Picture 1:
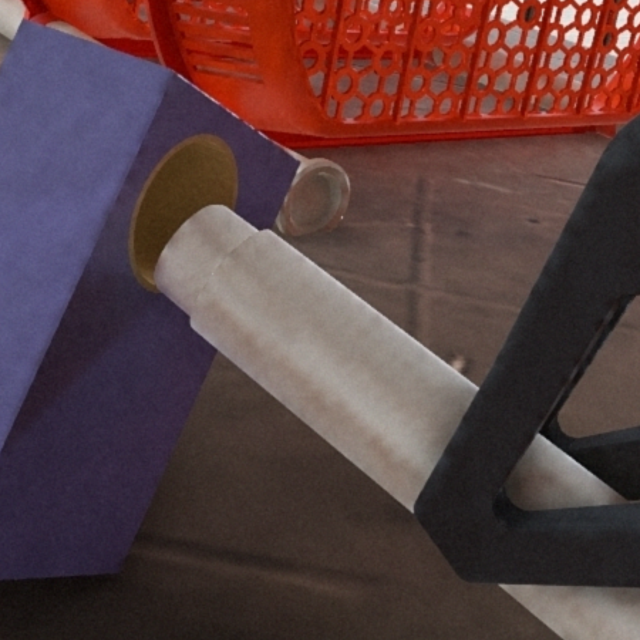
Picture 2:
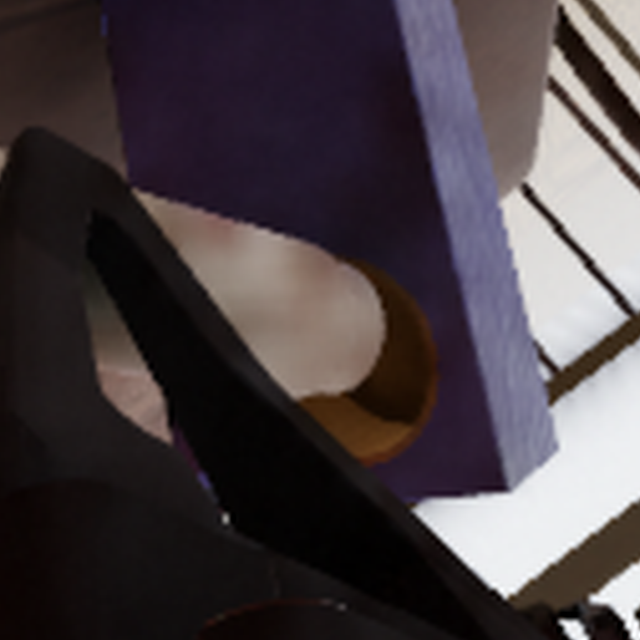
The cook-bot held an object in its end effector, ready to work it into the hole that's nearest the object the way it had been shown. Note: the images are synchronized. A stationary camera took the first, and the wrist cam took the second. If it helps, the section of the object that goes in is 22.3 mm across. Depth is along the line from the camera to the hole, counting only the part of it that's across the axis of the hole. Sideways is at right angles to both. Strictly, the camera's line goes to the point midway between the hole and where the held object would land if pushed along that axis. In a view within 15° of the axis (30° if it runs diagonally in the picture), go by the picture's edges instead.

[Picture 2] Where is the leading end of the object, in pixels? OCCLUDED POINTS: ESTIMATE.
(333, 327)
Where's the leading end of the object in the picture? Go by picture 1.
(188, 245)
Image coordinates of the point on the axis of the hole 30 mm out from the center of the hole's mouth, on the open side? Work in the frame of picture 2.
(265, 386)
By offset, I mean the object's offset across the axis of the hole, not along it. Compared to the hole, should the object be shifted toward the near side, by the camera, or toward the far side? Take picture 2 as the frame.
Toward the far side, 2.4 mm.
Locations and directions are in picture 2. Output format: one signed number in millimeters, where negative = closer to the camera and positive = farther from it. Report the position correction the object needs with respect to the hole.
2.4
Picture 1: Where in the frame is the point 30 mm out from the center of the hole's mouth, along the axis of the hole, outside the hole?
(321, 271)
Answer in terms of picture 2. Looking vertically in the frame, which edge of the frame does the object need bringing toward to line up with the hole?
The bottom edge
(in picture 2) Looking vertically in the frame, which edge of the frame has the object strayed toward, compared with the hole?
The top edge
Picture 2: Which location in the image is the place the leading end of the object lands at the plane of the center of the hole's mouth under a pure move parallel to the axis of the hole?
(342, 324)
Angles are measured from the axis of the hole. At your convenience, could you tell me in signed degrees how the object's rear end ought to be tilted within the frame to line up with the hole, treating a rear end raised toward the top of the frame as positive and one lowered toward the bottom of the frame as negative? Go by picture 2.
-16°
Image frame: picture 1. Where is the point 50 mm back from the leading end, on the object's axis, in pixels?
(408, 419)
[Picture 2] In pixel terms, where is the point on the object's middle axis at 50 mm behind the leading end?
(113, 277)
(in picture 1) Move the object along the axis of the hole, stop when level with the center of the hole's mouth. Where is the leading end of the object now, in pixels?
(170, 237)
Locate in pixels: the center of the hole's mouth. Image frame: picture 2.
(339, 359)
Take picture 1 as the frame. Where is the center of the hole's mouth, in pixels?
(186, 214)
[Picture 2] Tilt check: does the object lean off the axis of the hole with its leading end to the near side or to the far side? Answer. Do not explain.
Near side
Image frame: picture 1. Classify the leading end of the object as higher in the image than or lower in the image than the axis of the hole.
Lower
